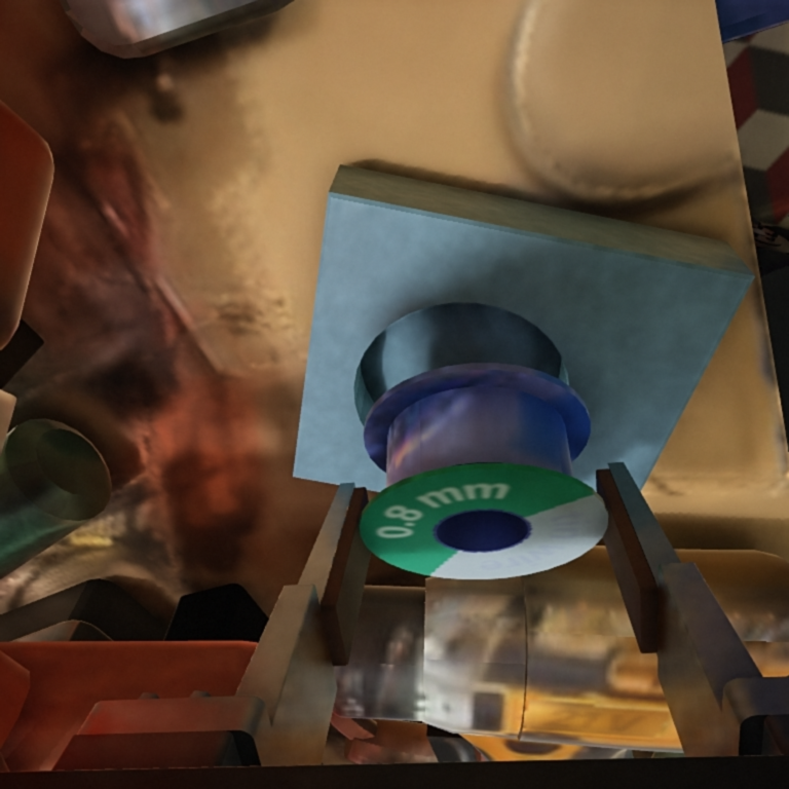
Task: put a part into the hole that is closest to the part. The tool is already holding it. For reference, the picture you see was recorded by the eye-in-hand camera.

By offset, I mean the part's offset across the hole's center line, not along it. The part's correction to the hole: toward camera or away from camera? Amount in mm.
Away from camera, 0.9 mm.
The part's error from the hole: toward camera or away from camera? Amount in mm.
Toward camera, 0.9 mm.
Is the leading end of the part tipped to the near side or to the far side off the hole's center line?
near side
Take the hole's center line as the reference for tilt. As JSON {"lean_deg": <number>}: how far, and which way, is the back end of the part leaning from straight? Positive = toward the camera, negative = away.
{"lean_deg": -18}
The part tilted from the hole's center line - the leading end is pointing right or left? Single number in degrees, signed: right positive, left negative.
-1
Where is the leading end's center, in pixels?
(475,433)
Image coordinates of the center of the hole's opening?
(460,397)
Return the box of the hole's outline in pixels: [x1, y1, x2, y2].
[353, 302, 568, 477]
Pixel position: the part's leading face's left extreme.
(364,438)
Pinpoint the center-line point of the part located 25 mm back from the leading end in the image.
(481,523)
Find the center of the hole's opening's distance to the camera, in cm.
19.2 cm
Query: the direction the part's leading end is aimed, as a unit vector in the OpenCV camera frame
[0.01, -0.80, 0.60]
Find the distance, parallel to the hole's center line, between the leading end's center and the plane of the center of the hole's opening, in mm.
17.2 mm
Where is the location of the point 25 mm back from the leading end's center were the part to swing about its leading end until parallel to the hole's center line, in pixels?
(478,503)
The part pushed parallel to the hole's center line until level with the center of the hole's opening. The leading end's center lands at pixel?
(473,394)
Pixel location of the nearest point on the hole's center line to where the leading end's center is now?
(460,436)
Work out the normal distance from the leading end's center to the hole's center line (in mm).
3.7 mm
